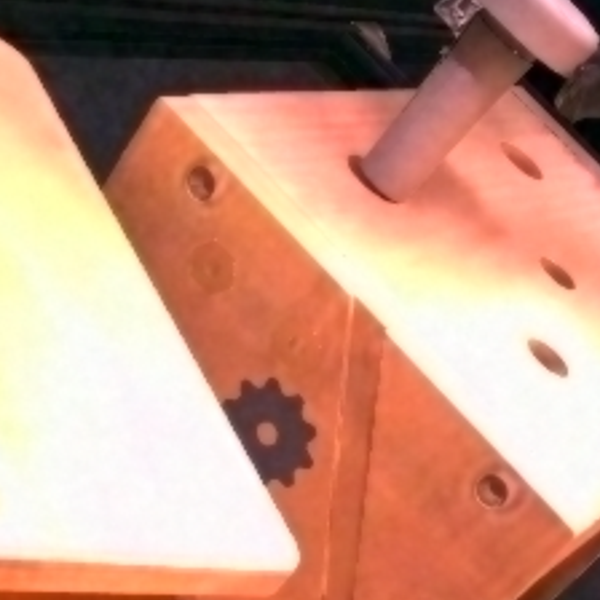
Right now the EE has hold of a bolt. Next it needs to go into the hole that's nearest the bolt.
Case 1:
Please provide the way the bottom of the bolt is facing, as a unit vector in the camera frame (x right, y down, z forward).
[-0.63, 0.62, 0.47]
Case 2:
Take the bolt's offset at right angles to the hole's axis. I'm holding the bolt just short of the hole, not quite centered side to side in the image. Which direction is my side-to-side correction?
Leftward.
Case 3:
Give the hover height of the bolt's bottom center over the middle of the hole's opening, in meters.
0.0011 m
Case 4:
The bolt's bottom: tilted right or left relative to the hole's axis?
Left
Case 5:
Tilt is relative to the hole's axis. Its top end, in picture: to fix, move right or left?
left
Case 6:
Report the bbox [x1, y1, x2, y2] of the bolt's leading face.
[359, 162, 403, 204]
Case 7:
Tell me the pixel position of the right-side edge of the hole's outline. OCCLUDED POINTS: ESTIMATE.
[402, 201]
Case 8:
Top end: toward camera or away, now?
away
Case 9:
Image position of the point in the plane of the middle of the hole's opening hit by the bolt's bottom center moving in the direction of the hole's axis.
[378, 187]
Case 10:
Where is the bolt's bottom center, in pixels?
[381, 183]
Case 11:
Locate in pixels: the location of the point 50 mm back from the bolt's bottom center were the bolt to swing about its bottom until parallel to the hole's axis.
[518, 5]
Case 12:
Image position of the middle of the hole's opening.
[375, 179]
